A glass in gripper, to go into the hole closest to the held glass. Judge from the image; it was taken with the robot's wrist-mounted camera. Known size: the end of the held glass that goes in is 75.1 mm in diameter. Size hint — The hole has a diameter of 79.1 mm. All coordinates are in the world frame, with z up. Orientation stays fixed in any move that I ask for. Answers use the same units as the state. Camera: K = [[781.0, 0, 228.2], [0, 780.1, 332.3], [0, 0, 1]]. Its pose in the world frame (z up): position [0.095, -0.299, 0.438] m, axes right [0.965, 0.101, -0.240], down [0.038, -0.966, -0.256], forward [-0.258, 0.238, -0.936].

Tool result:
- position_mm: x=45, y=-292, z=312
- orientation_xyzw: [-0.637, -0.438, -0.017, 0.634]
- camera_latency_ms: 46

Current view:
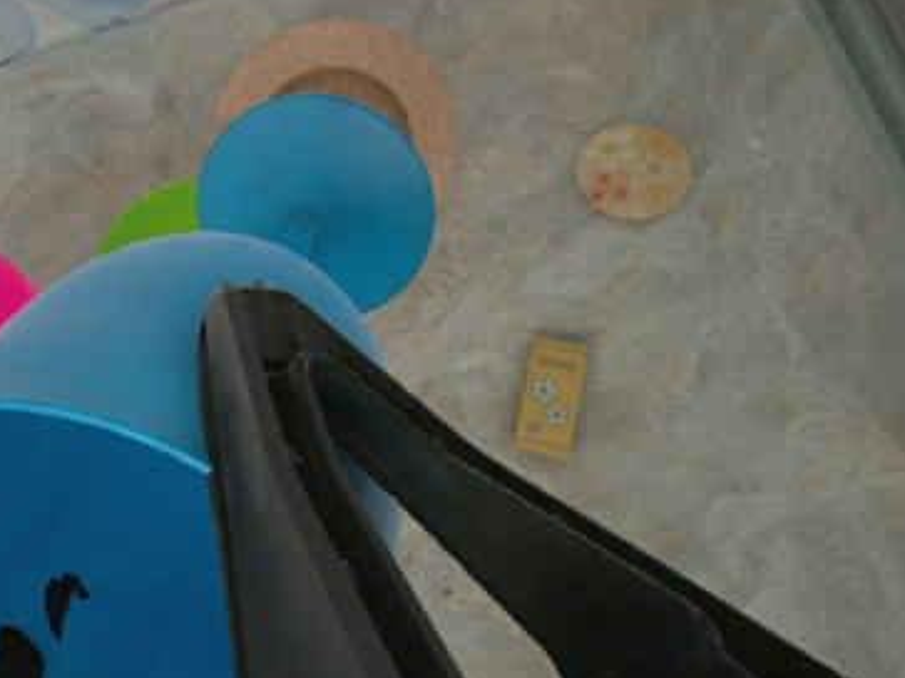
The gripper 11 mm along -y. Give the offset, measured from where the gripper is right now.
x=0, y=-11, z=0
